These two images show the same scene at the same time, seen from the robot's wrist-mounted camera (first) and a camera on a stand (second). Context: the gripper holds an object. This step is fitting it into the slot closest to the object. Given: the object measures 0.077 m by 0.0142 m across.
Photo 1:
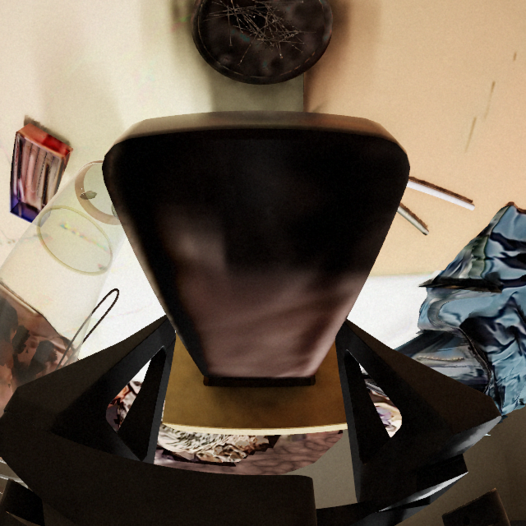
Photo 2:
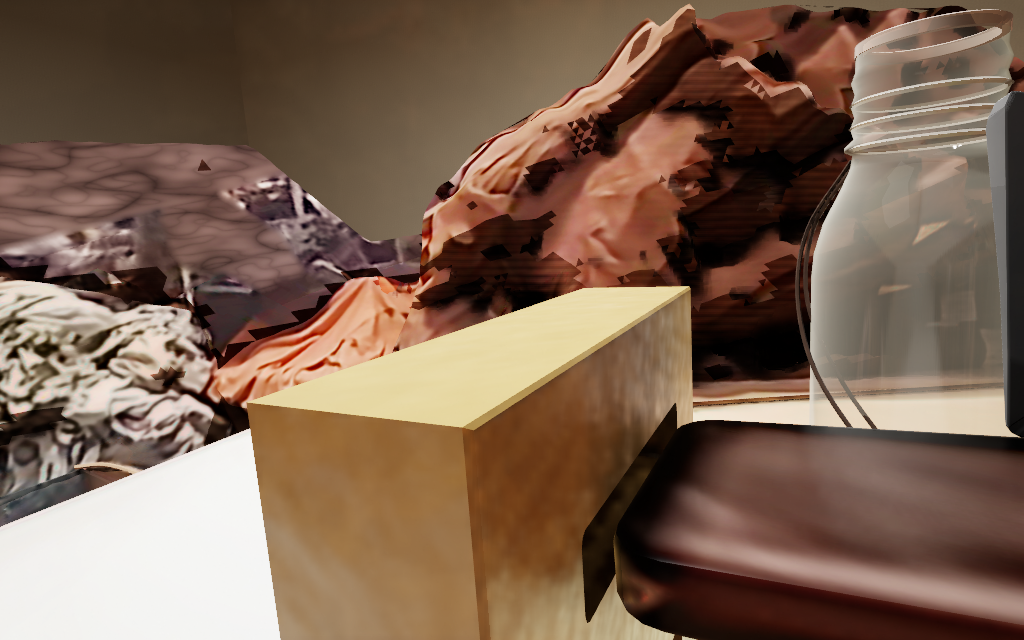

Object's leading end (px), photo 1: (258, 372)
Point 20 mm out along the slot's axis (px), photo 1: (259, 366)
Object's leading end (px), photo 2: (651, 494)
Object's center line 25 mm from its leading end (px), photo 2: (766, 508)
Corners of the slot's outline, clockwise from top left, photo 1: (204, 363), (313, 362), (316, 385), (202, 385)
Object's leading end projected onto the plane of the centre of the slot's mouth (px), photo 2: (643, 492)
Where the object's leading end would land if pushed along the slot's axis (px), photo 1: (258, 373)
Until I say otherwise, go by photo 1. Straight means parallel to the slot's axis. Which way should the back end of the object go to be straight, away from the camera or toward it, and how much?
Away from the camera, 2 degrees.
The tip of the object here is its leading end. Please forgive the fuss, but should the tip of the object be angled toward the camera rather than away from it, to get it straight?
Yes
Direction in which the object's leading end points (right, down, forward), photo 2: [-0.89, 0.02, 0.46]
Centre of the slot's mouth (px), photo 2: (642, 486)
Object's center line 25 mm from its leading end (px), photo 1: (258, 360)
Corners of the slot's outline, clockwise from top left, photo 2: (676, 400), (677, 457), (586, 629), (581, 535)
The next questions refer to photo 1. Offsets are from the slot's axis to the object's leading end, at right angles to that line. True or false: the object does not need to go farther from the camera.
True
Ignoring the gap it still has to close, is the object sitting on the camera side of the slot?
No
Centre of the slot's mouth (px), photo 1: (259, 375)
